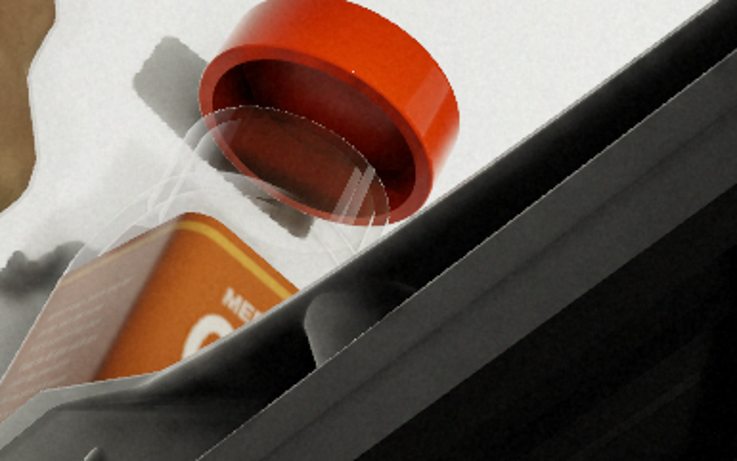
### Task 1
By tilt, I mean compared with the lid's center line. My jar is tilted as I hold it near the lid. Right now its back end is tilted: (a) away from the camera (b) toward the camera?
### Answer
b
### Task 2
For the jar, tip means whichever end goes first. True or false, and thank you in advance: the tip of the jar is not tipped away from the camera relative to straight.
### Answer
False
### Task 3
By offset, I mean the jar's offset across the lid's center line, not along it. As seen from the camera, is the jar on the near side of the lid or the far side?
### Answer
far
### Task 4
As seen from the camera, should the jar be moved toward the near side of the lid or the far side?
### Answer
near
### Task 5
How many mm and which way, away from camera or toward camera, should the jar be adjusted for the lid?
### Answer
4.1 mm toward the camera.
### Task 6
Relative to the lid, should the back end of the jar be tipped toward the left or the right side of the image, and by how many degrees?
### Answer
Toward the left side, 4 degrees
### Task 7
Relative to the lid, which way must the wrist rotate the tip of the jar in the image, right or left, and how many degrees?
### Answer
Right, 4 degrees
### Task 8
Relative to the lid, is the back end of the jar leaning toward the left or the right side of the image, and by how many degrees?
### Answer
Toward the right side, 4 degrees
